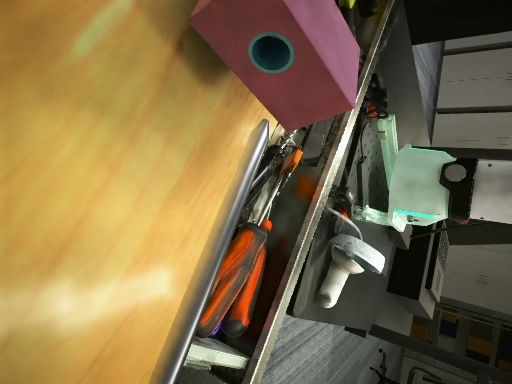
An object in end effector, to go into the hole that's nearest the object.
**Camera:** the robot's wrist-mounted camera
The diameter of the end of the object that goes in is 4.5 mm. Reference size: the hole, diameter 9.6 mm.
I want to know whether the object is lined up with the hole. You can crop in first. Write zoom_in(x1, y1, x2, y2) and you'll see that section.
zoom_in(190, 0, 470, 280)
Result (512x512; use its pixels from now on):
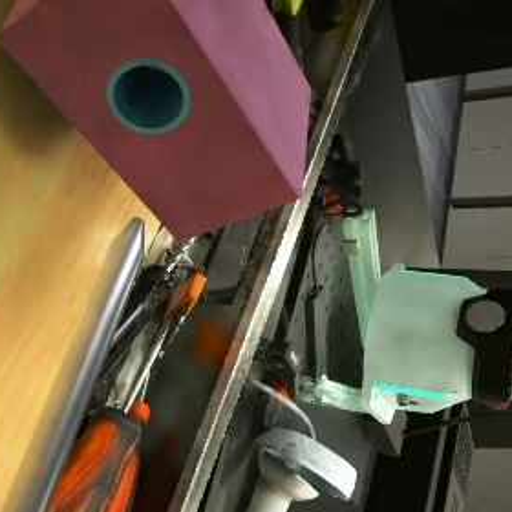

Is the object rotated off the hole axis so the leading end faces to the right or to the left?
right

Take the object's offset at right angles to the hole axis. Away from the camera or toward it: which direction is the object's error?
Away from the camera.

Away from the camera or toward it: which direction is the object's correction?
Toward the camera.

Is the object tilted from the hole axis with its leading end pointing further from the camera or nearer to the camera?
nearer

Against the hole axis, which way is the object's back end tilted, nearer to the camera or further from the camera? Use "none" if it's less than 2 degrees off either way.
further

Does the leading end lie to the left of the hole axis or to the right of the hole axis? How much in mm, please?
right, 3.1 mm

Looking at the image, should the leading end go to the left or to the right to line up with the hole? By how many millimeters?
left, 3.1 mm
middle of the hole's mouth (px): [148, 98]
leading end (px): [138, 220]
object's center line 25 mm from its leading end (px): [60, 411]
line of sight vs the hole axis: 37 degrees
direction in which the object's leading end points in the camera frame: [0.34, -0.88, 0.33]
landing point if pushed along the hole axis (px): [168, 110]
